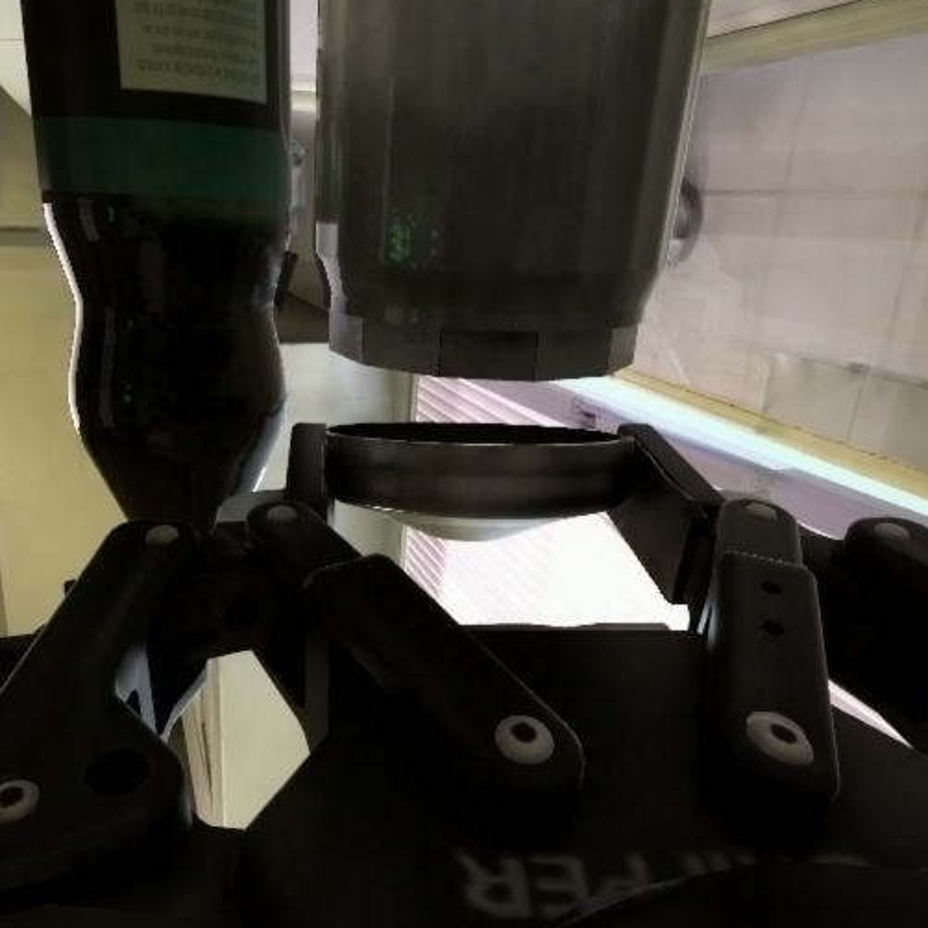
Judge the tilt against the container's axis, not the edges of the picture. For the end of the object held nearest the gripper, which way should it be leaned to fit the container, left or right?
left
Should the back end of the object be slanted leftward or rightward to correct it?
It should be slanted leftward.
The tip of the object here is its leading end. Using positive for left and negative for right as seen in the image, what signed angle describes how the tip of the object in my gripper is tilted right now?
3°
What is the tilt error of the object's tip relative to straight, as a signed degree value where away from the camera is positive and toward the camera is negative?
+12°
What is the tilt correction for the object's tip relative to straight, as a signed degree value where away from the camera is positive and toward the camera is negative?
-12°
